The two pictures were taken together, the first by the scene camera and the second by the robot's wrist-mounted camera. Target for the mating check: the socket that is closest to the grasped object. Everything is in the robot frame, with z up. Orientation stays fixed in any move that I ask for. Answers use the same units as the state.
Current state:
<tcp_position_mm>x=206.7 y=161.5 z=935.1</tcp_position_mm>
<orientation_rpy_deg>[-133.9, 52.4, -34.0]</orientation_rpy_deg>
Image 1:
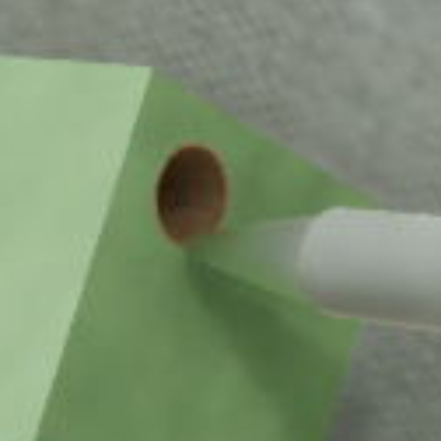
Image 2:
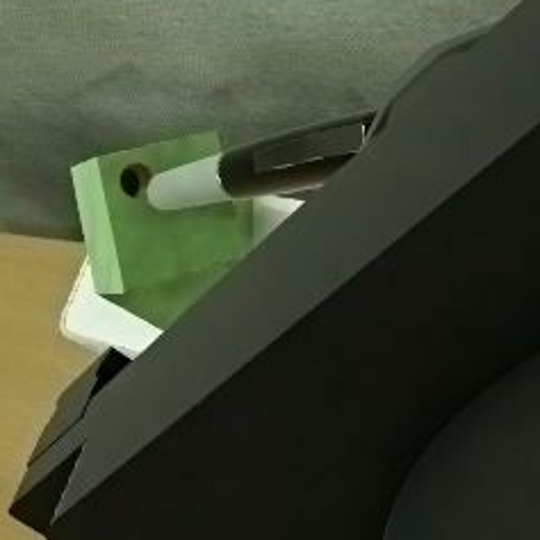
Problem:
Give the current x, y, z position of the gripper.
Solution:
x=206.7 y=161.5 z=935.1
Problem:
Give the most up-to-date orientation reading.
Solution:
[-133.9, 52.4, -34.0]
